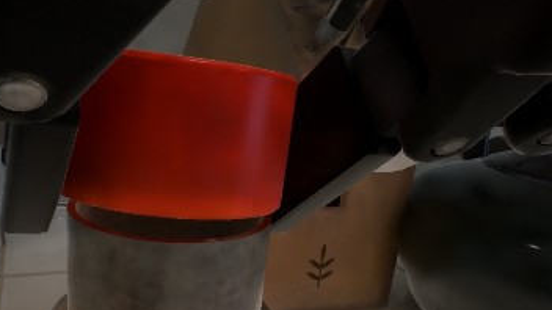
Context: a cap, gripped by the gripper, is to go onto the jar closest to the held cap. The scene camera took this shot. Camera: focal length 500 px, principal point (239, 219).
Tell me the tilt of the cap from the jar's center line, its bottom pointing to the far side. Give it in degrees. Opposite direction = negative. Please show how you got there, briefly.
If it were straight, the cap would be seen about 75° from end-on
It's seen about 79° from end-on
Its upper end leans 79 - 75 = 4° to the far side, so its bottom points to the near side
=> -4
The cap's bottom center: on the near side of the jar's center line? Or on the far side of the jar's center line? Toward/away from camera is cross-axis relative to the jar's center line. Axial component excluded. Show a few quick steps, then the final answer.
Bottom at (169, 191), jar at (172, 207)
Gap along the axis ≈ 2.4 mm
Pushed straight on, it lands at (168, 203)
Its miss has a component of 3.3 px to the far side
Scale that way ≈ 1.49 px/mm
Offset = 3.3 / 1.49 = 2.2 mm
=> Far side
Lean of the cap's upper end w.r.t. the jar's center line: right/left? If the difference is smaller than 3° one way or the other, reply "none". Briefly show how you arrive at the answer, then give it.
Bottom at (169, 191)
20 mm back along its center line: (178, 83)
If it were straight, that would be at (175, 83)
The difference has a component of 3.7 px right
At about 5.62 px/mm, that's 3.7 / 5.62 = 0.7 mm
Its upper end leans asin(0.7 / 20) = 2° that way, so its bottom points left
=> none
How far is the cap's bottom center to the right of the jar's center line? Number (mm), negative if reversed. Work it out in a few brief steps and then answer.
Bottom at (169, 191), jar at (172, 207)
Gap along the axis ≈ 2.4 mm
Pushed straight on, it lands at (168, 203)
Its miss has a component of 4.0 px left
Scale that way ≈ 5.32 px/mm
Offset = 4.0 / 5.32 = 0.8 mm
=> -0.8
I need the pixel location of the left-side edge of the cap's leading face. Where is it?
(52, 180)
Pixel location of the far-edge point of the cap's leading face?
(170, 174)
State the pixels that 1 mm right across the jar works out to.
5.4
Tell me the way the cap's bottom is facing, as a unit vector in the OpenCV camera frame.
[-0.12, 0.97, 0.23]
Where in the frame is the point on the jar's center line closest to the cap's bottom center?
(172, 194)
